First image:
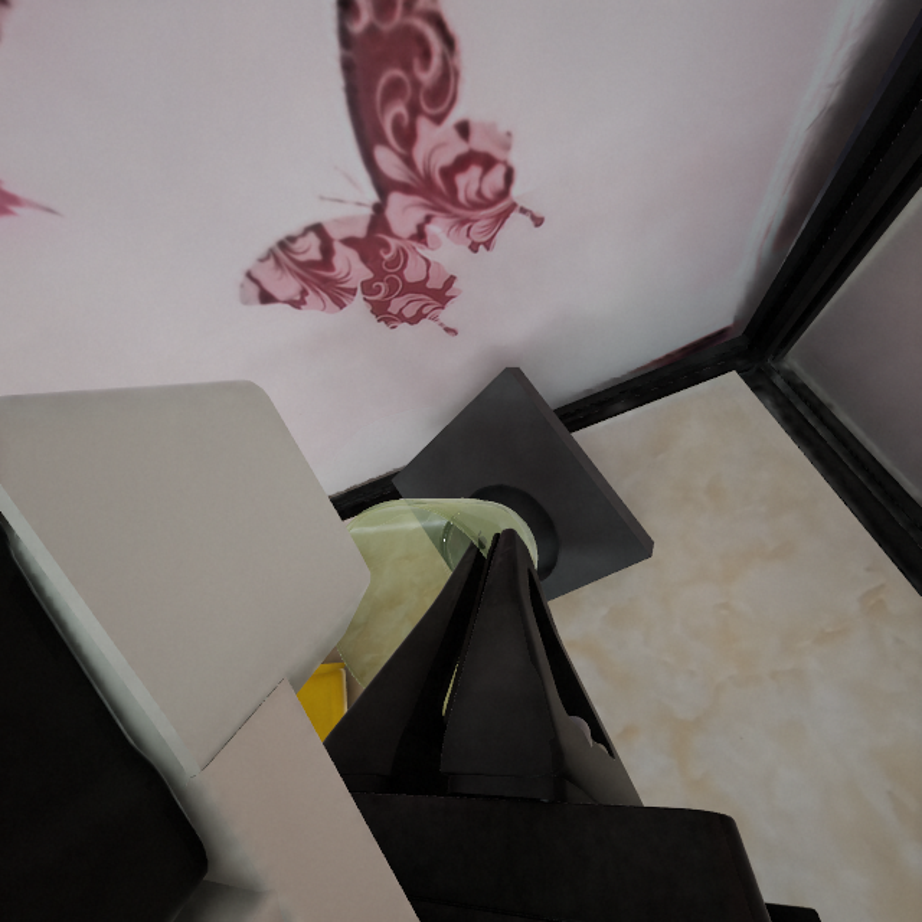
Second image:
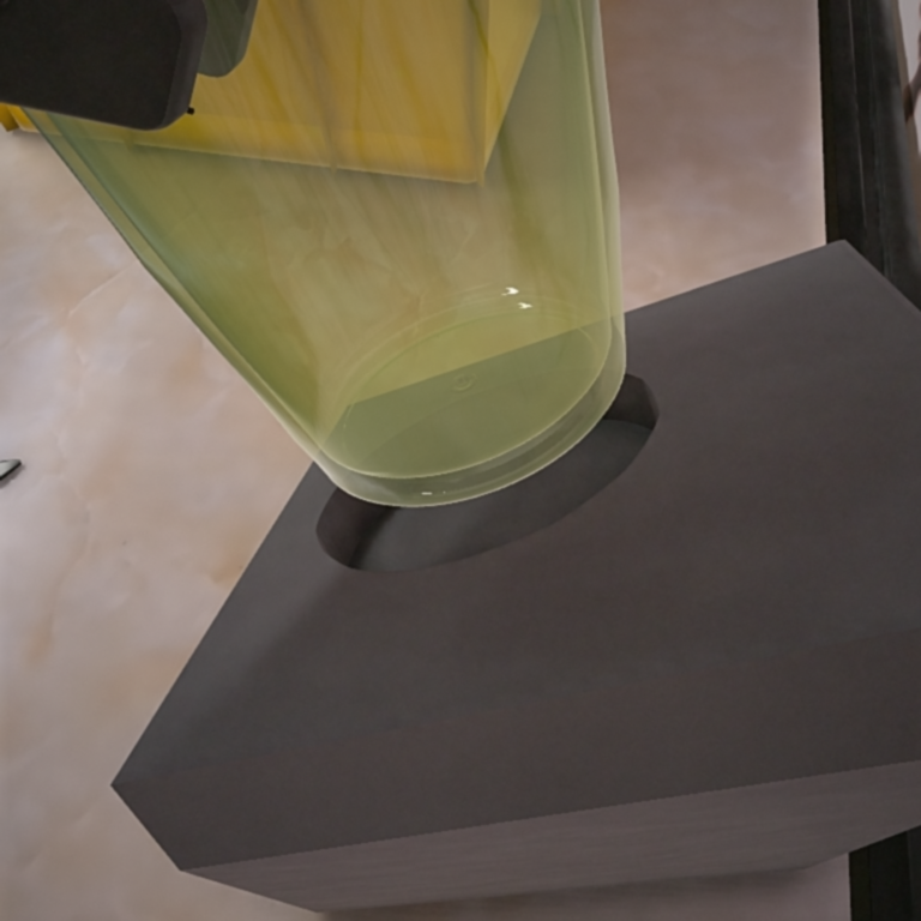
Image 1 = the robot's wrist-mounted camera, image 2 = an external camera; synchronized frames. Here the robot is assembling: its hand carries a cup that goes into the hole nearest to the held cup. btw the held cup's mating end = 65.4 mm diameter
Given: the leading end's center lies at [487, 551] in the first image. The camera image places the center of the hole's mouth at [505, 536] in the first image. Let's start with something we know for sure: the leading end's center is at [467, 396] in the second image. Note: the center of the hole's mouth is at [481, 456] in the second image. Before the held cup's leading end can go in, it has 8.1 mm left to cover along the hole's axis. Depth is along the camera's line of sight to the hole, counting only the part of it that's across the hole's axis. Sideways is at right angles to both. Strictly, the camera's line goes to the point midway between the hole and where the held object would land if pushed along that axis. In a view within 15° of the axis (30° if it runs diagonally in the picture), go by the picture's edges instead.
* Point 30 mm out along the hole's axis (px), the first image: [482, 558]
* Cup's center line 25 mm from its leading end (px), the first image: [472, 562]
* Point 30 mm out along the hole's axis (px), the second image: [416, 310]
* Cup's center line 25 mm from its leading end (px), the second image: [422, 286]
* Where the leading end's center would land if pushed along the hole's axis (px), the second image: [483, 431]
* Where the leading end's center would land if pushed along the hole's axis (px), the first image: [493, 545]
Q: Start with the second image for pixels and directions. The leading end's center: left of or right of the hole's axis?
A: Right
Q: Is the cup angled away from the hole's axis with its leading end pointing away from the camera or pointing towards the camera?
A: Away
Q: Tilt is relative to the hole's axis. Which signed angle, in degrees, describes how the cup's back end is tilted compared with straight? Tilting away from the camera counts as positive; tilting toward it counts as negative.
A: -14°
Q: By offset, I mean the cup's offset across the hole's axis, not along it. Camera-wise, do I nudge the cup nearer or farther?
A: nearer
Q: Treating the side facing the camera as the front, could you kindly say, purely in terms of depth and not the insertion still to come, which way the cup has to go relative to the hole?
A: Toward the front
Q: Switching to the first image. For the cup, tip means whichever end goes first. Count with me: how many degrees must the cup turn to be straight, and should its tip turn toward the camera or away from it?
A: 13 degrees, toward the camera.
